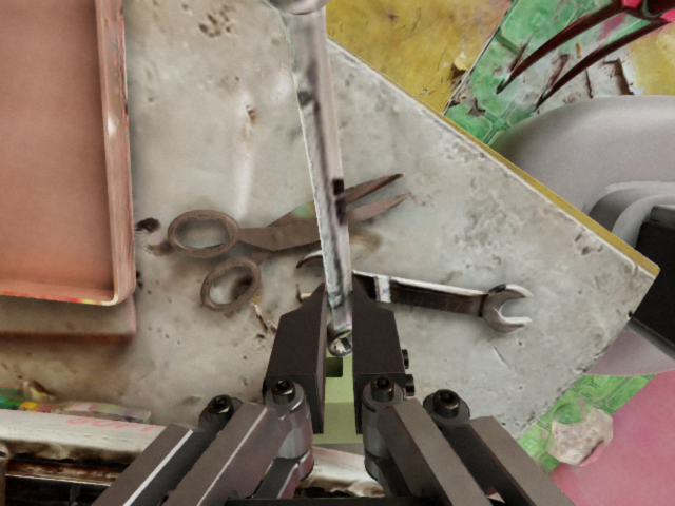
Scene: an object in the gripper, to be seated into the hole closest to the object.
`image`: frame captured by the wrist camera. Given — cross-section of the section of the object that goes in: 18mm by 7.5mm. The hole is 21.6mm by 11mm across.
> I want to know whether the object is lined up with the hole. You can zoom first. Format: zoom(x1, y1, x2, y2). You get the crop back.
zoom(240, 210, 450, 420)
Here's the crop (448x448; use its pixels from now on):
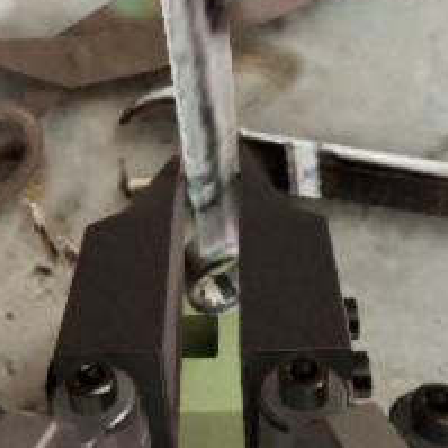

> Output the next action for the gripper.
Twist the object 25 degrees clockwise, as seen from its back end. Move the object 13 mm to the left and 6 mm away from the viewer. Then slide it straight in.

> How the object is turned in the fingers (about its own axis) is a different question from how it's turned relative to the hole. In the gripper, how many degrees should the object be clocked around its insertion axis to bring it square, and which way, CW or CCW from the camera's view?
24° CW

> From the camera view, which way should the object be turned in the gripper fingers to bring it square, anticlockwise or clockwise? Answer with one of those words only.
clockwise

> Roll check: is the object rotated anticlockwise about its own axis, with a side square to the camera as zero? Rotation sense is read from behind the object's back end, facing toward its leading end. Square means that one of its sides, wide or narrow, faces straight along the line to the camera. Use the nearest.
yes
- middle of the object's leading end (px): [226, 297]
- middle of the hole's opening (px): [170, 336]
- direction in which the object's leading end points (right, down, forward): [0.10, 0.78, 0.61]
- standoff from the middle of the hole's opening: 20 mm
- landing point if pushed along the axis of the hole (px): [231, 352]
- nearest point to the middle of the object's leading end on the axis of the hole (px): [160, 282]
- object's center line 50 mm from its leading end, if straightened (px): [209, 111]
